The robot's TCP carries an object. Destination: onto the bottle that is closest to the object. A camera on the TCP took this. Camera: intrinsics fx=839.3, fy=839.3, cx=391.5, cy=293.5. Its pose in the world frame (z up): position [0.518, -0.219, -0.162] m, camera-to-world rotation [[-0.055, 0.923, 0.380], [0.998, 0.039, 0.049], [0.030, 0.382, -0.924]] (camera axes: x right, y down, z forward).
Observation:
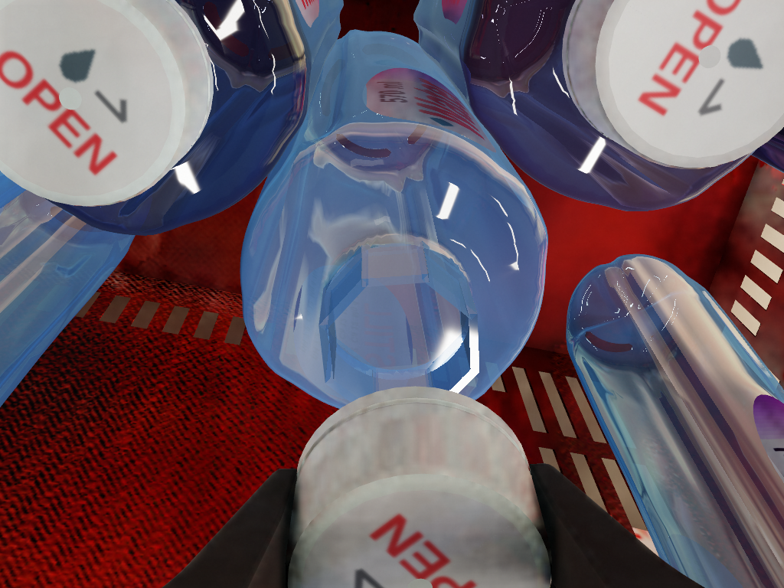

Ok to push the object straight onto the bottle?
No. Move the object 10 mm to the near side. Then slide it straight on.
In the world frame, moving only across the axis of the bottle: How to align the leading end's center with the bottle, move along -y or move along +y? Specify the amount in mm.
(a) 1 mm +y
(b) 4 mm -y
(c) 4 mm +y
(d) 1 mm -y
d
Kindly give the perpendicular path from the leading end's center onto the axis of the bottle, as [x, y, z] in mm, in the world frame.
[-9.5, -1.4, 0.0]
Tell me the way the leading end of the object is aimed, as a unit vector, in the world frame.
[0.00, 0.01, -1.00]
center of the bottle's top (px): (400, 348)
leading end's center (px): (412, 488)
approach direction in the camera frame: [-0.03, -0.38, 0.92]
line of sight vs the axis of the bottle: 26°
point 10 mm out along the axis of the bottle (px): (402, 378)
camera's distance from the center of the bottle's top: 13.4 cm
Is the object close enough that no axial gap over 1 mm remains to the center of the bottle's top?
no
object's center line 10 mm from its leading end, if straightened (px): (416, 535)
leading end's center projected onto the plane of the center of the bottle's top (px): (404, 401)
